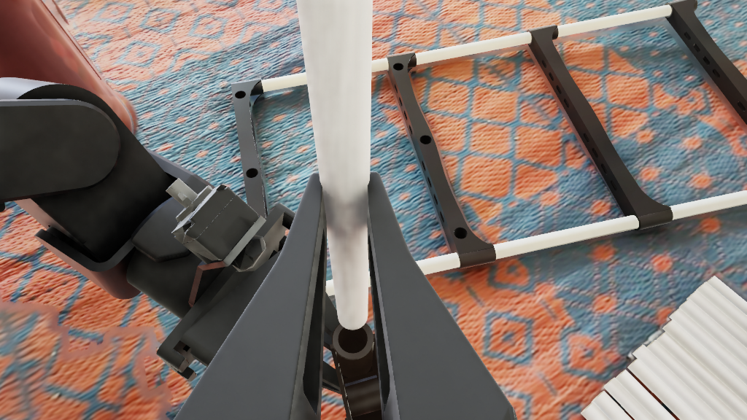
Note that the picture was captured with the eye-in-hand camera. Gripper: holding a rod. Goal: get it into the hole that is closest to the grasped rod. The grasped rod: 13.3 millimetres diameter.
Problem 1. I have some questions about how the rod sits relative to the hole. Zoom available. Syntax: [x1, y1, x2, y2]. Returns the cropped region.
[320, 280, 450, 410]
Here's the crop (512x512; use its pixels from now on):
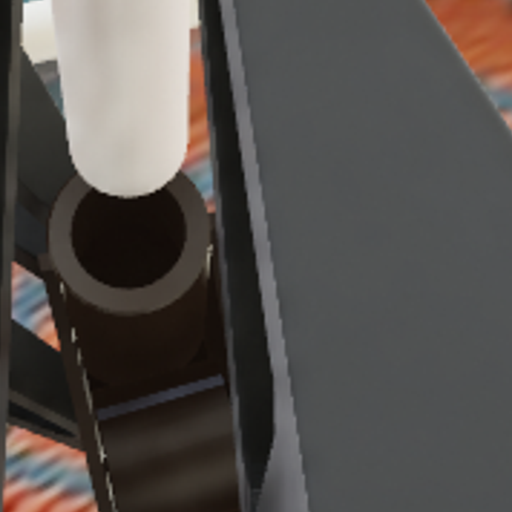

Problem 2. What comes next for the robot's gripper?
Shift the rod 1 mm left and 6 mm toward the camera. Then push it straight in.
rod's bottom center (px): (128, 139)
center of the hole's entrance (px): (128, 231)
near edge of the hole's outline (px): (132, 289)
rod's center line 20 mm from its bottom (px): (124, 73)
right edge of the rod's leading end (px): (187, 134)
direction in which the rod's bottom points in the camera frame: [-0.01, 0.52, 0.85]
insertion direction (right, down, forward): [-0.01, 0.54, 0.84]
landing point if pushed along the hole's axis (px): (131, 179)
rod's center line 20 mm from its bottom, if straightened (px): (123, 70)
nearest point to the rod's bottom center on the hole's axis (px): (125, 193)
